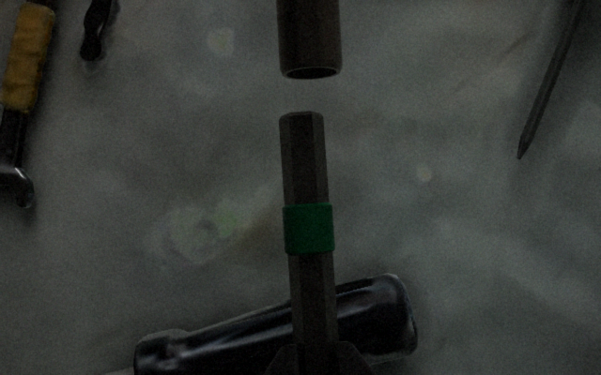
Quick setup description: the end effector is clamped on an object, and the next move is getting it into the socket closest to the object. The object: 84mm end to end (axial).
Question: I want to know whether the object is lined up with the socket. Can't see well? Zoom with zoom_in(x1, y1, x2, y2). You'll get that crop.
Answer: zoom_in(190, 30, 430, 270)
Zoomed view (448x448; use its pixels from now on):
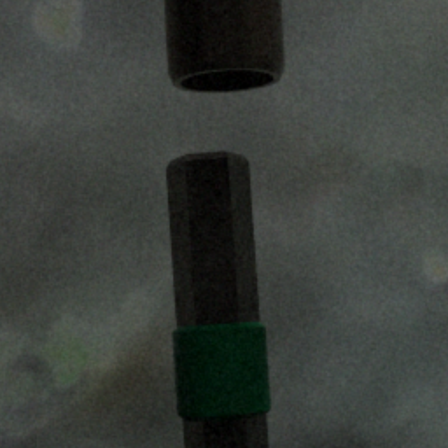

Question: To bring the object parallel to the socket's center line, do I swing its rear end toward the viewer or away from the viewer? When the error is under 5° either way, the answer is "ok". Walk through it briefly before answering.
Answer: Leading end at x=206, y=157
30 mm back along its center line: x=225, y=429
If it were straight, that would be at x=221, y=429
The difference has a component of 0.7 px toward the viewer
At about 1.11 px/mm, that's 0.7 / 1.11 = 0.6 mm
Its rear end leans asin(0.6 / 30) = 1° that way, so its leading end points away from the viewer
So: ok

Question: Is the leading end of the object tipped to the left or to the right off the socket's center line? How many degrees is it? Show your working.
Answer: Leading end at x=206, y=157
30 mm back along its center line: x=225, y=429
If it were straight, that would be at x=221, y=429
The difference has a component of 3.8 px to the right
At about 9.11 px/mm, that's 3.8 / 9.11 = 0.4 mm
Its rear end leans asin(0.4 / 30) = 1° that way, so its leading end points to the left
So: Left, 1°

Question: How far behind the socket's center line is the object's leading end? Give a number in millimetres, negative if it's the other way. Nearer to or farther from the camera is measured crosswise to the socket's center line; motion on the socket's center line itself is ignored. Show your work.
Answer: Leading end at x=206, y=157, socket at x=227, y=81
Gap along the axis ≈ 7.2 mm
Pushed straight in, it lands at x=203, y=93
Its miss has a component of 10.4 px away from the viewer
Scale that way ≈ 1.98 px/mm
Offset = 10.4 / 1.98 = 5.3 mm
So: 5.3

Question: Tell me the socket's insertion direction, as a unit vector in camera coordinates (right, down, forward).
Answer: [-0.05, -1.00, 0.01]

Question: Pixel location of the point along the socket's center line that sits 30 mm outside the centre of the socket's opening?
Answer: x=242, y=365

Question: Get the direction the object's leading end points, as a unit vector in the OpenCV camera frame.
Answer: [-0.07, -1.00, 0.03]

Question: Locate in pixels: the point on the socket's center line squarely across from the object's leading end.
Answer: x=230, y=149

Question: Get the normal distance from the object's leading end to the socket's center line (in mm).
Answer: 5.9 mm
